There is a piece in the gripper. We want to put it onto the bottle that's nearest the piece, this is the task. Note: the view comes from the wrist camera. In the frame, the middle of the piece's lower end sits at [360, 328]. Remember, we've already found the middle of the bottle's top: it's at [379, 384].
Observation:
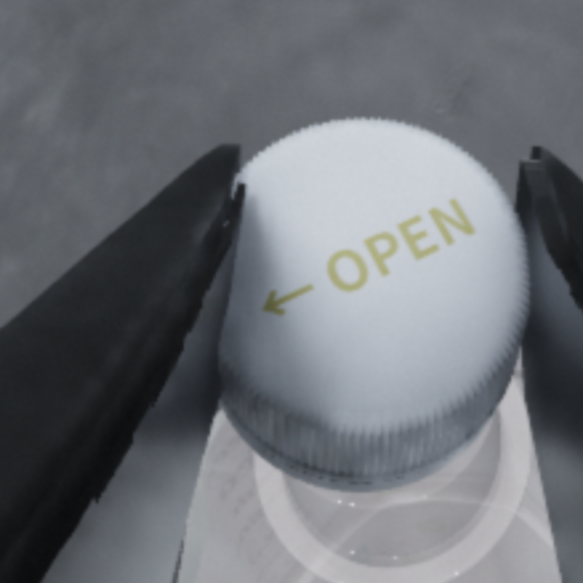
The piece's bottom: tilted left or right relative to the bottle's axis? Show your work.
Bottom at [360, 328]
10 mm back along its center line: [364, 283]
If it were straight, that would be at [347, 275]
The difference has a component of 14.6 px right
At about 10.96 px/mm, that's 14.6 / 10.96 = 1.3 mm
Its rear end leans asin(1.3 / 10) = 7° that way, so its bottom points left
Answer: left
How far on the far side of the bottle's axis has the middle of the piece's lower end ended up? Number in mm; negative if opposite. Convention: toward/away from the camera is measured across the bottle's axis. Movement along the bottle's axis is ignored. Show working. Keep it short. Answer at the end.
Bottom at [360, 328], bottle at [379, 384]
Gap along the axis ≈ 12.5 mm
Pushed straight on, it lands at [374, 386]
Its miss has a component of 1.1 px toward the camera
Scale that way ≈ 9.3 px/mm
Offset = 1.1 / 9.3 = 0.1 mm
Answer: -0.1
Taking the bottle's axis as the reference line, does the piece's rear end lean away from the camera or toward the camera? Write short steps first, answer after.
Bottom at [360, 328]
10 mm back along its center line: [364, 283]
If it were straight, that would be at [347, 275]
The difference has a component of 10.9 px toward the camera
At about 9.86 px/mm, that's 10.9 / 9.86 = 1.1 mm
Its rear end leans asin(1.1 / 10) = 6° that way, so its bottom points away from the camera
Answer: toward
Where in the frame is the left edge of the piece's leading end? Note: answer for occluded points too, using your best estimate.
[206, 362]
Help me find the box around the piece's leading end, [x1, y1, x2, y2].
[205, 190, 513, 493]
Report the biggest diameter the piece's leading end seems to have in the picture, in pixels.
308 px
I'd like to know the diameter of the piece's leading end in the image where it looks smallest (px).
302 px
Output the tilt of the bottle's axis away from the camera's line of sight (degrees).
26°
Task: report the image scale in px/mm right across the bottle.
9.6
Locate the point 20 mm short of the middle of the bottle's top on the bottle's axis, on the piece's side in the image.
[356, 286]
